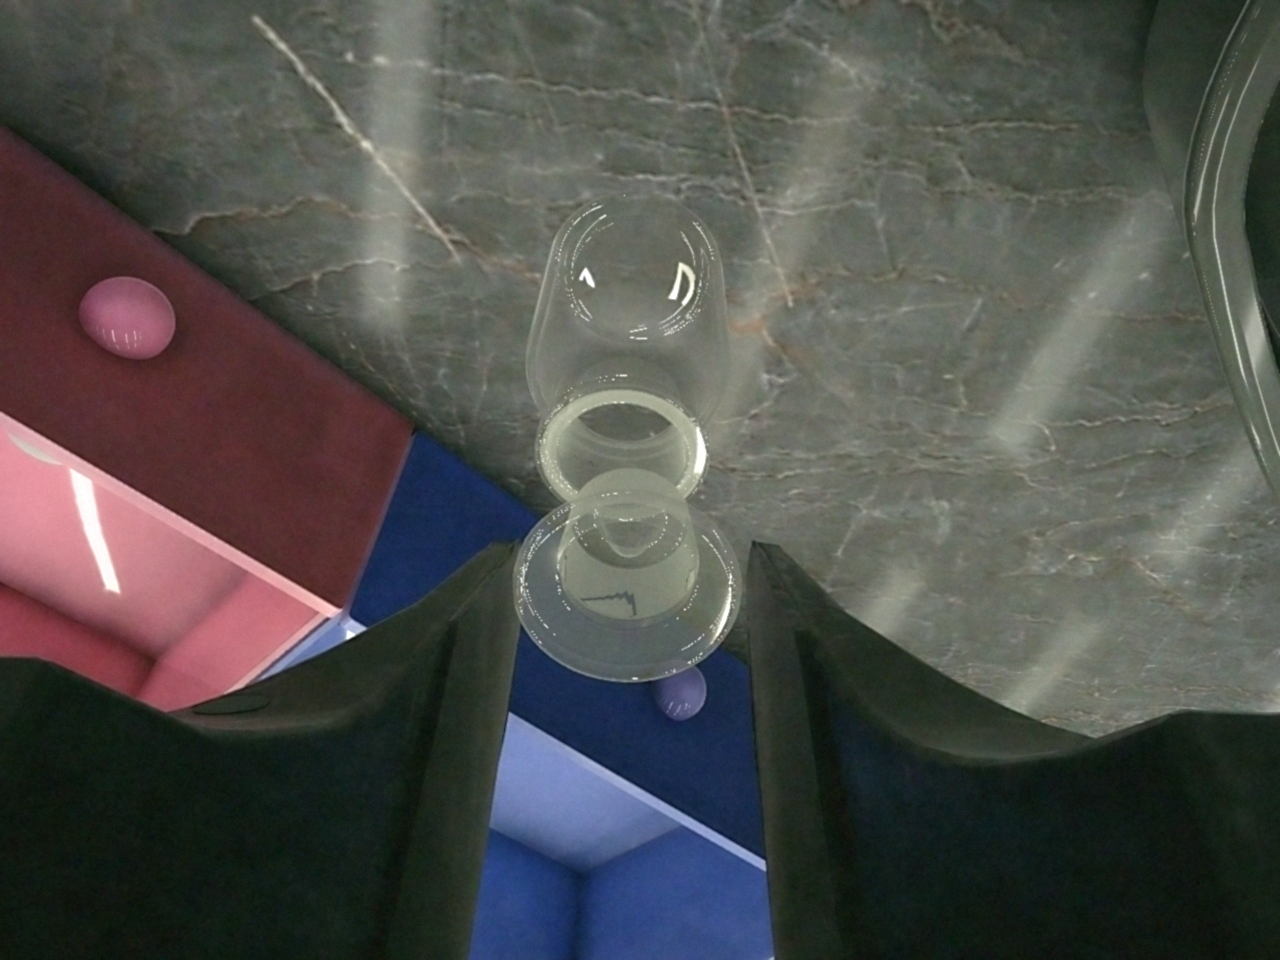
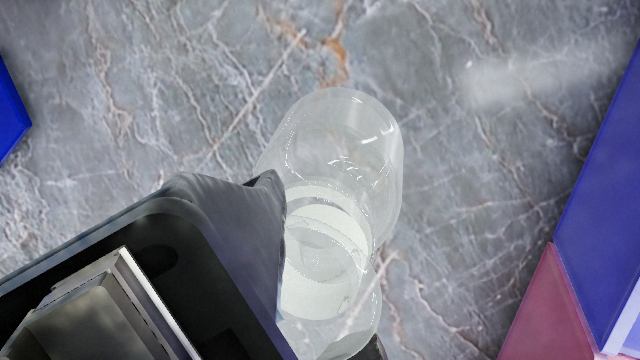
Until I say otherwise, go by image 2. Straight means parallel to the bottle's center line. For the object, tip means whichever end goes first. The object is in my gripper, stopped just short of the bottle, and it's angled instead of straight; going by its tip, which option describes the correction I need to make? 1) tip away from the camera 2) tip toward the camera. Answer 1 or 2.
1
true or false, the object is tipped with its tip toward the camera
true
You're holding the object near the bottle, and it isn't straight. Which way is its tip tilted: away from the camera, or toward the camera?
toward
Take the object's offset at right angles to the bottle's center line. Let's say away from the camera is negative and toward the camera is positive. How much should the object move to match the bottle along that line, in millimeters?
-5.4 mm
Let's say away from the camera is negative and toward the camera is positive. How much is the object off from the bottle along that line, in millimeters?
+5.4 mm
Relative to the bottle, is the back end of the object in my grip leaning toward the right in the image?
No
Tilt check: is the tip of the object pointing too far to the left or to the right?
right
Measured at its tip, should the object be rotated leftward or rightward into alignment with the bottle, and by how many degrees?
Leftward, 8°
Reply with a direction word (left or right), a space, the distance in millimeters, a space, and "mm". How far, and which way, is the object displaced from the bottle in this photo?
right 3.1 mm
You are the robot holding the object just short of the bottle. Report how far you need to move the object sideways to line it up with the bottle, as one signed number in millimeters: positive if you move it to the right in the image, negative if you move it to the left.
-3.1 mm
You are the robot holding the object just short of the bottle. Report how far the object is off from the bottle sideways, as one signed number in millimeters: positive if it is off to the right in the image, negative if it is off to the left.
+3.1 mm
